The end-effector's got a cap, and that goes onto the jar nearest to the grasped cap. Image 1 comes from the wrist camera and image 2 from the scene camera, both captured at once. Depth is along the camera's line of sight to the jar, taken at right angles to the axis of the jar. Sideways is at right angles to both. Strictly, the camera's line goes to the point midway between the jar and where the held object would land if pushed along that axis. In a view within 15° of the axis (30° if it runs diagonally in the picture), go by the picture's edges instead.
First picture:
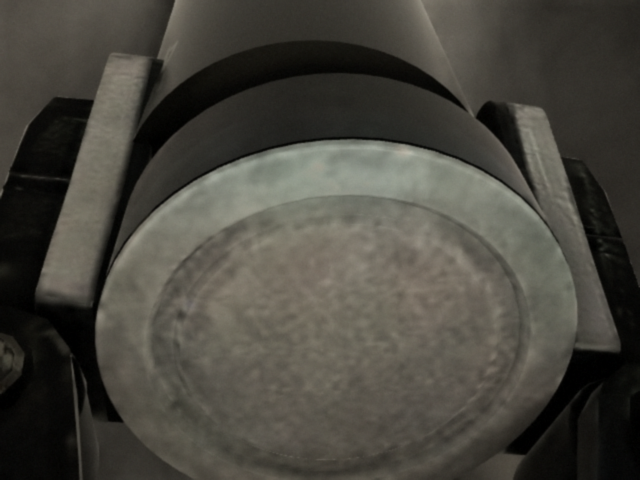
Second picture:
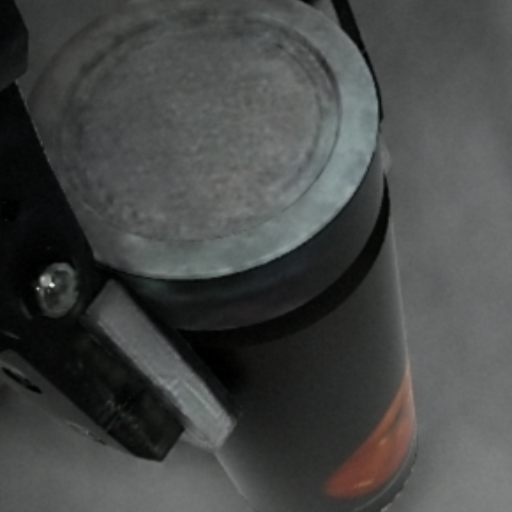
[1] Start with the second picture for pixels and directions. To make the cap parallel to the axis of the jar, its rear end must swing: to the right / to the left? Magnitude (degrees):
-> left, 1.1°
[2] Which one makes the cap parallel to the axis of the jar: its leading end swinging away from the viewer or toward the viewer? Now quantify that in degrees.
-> toward, 1.4°
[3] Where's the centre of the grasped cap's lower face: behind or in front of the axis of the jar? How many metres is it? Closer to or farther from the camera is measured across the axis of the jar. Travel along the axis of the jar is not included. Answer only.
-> in front, 0.0015 m
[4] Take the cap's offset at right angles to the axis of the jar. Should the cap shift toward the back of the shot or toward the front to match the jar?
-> Toward the back
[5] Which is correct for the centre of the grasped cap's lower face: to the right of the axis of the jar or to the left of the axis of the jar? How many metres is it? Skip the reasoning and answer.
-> left, 0.0009 m
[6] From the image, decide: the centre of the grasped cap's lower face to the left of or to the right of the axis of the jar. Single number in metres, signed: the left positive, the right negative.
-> 0.0009
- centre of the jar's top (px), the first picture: [309, 220]
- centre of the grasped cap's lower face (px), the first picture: [329, 268]
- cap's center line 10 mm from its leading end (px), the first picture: [337, 337]
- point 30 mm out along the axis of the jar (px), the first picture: [323, 448]
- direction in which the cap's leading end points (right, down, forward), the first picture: [-0.05, -0.57, 0.82]
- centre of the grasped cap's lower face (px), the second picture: [219, 183]
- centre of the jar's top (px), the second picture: [237, 210]
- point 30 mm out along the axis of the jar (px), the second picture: [179, 50]
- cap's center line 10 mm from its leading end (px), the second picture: [202, 133]
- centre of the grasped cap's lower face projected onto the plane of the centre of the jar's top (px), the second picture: [234, 221]
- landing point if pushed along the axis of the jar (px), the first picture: [325, 218]
